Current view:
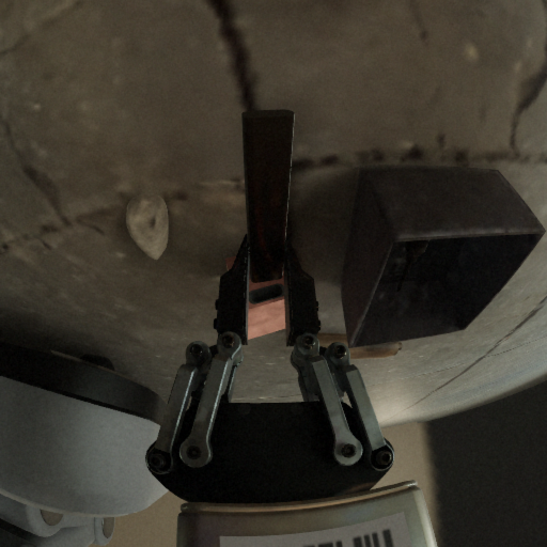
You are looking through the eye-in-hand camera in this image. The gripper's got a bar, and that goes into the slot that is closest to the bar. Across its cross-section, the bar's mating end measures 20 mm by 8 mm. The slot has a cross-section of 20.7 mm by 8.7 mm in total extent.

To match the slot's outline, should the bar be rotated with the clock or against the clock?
against
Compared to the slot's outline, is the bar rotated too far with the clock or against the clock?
with
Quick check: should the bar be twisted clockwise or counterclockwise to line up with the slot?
counterclockwise
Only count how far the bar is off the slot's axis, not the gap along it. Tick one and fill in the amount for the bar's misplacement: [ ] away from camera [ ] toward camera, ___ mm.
Away from camera, 4.2 mm
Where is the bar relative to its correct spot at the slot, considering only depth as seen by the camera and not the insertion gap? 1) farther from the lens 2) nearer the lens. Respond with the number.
1
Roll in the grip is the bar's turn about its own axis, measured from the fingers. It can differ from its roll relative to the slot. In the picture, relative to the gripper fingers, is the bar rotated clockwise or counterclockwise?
It's rotated counterclockwise.
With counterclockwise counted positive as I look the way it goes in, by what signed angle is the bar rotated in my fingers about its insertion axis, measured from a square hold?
11.4°
